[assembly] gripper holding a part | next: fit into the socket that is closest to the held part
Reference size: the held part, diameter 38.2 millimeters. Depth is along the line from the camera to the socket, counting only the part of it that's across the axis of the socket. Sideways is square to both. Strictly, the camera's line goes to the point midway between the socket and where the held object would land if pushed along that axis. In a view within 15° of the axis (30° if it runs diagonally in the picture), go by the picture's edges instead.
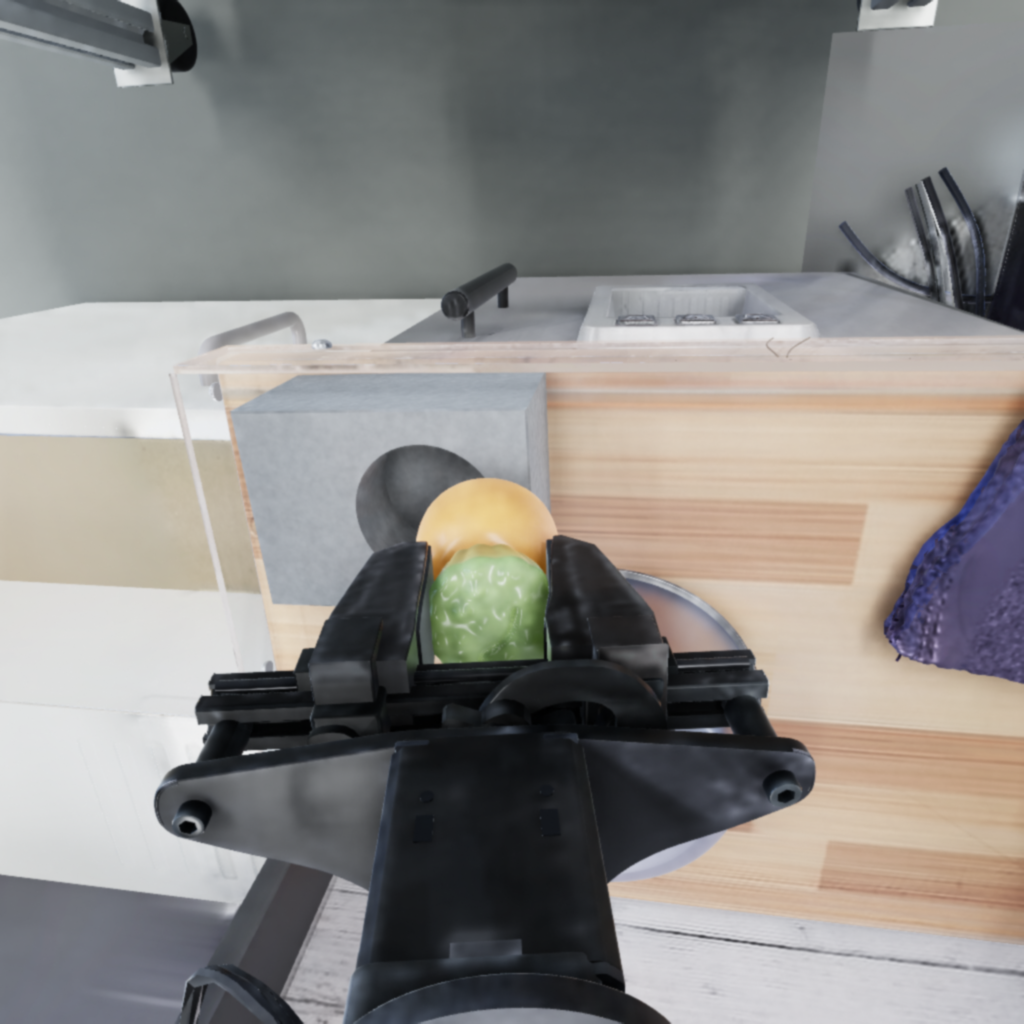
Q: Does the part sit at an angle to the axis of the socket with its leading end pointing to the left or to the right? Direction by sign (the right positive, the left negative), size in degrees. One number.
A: -9
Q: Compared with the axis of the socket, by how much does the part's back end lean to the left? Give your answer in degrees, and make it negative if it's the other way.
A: -9
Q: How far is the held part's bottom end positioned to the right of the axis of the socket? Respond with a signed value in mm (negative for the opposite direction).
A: 18
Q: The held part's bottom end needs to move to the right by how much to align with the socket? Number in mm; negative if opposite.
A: -18
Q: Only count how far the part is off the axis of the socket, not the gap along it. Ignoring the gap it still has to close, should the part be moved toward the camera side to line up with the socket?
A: No
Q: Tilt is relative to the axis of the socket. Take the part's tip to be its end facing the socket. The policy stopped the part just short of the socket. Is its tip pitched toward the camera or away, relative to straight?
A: Its tip is pitched away from the camera.
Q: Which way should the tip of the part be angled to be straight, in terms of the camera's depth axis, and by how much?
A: Toward the camera, 6°
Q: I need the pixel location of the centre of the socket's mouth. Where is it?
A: (426, 516)
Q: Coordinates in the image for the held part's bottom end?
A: (487, 541)
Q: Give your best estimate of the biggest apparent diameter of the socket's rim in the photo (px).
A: 149
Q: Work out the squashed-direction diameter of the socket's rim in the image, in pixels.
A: 130
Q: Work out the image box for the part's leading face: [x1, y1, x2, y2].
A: [419, 476, 555, 601]
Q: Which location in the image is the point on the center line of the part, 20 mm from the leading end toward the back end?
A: (488, 576)
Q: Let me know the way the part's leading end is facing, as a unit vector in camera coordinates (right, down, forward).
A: [-0.04, -0.40, 0.92]
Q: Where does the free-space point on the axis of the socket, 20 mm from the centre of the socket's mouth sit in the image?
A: (406, 546)
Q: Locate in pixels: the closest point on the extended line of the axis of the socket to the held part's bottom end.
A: (413, 536)
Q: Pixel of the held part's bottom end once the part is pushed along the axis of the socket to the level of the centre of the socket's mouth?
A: (496, 520)
